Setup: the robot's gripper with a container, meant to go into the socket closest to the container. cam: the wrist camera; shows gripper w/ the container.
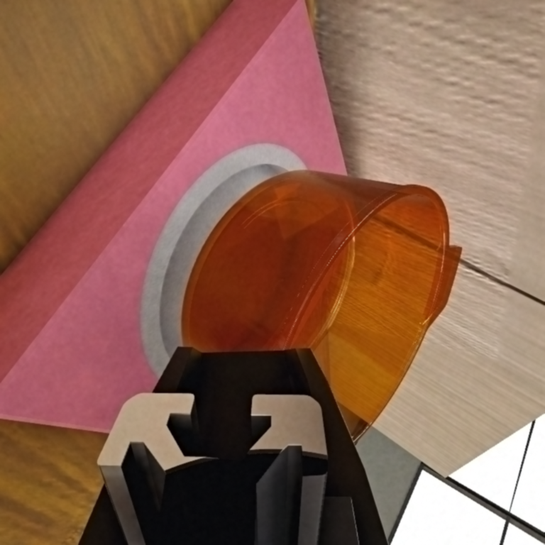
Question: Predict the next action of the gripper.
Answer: Tilt the container's tail end 3 degrees toward the top of the picture and 8 degrees away from the viewer, pivoting on its leading end. Shift the container 6.7 mm away from the viewer. Then push it straight in.
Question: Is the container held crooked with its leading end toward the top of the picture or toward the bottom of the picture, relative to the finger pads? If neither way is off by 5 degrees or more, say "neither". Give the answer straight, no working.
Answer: neither
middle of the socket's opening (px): [251, 277]
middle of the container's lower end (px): [279, 288]
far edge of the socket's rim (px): [295, 296]
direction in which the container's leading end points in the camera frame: [-0.70, -0.34, 0.63]
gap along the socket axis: 16.8 mm
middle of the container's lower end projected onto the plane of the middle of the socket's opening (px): [242, 271]
